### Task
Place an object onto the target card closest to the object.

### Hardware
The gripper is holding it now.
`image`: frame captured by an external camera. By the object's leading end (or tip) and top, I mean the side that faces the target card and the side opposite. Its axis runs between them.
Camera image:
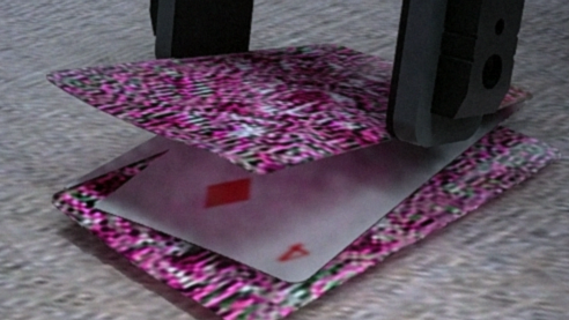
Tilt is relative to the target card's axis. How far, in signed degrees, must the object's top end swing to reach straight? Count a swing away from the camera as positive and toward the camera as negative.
-8.2°
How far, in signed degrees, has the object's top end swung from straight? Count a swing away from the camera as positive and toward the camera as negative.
+8.2°
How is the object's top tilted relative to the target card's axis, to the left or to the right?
Right
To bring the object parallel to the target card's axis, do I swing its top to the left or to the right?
Left
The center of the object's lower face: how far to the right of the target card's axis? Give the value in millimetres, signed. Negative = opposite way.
-0.5
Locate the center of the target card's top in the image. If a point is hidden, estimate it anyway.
[308, 140]
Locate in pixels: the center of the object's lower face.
[304, 99]
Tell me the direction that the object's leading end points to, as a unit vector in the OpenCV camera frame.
[-0.11, 0.93, 0.35]
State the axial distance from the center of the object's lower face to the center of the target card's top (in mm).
8.8 mm
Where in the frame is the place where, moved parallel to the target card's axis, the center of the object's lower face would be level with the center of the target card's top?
[306, 139]
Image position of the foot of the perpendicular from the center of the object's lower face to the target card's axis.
[307, 101]
